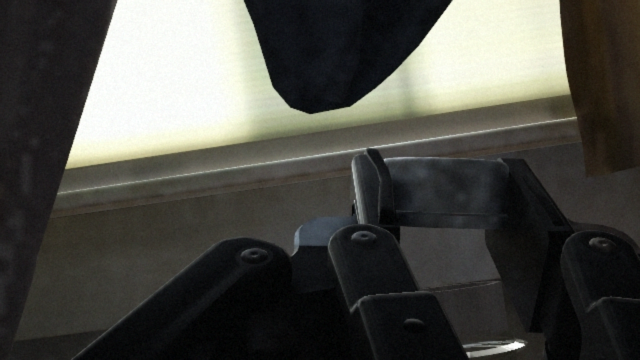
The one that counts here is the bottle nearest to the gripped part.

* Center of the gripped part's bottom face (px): [440, 225]
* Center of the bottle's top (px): [447, 287]
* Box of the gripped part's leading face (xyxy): [375, 222, 508, 229]
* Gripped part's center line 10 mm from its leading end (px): [441, 179]
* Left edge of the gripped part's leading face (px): [374, 223]
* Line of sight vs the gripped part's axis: 88 degrees
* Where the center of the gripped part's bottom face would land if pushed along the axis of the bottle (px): [449, 288]
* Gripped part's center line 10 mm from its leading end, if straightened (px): [434, 180]

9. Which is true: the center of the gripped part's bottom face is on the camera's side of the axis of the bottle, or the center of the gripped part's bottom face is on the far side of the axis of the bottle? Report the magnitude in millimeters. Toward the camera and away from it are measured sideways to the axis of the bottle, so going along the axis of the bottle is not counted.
Hard to tell from this view: somewhere between 6 mm to the camera's side and 11 mm to the far side. I'd look again from closer, or from another side.

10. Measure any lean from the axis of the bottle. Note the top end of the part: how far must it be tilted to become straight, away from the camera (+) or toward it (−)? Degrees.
4°

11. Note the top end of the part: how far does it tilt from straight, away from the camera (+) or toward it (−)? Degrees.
-4°

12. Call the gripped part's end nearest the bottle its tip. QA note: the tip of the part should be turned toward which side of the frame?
Right

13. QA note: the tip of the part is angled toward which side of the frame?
Left
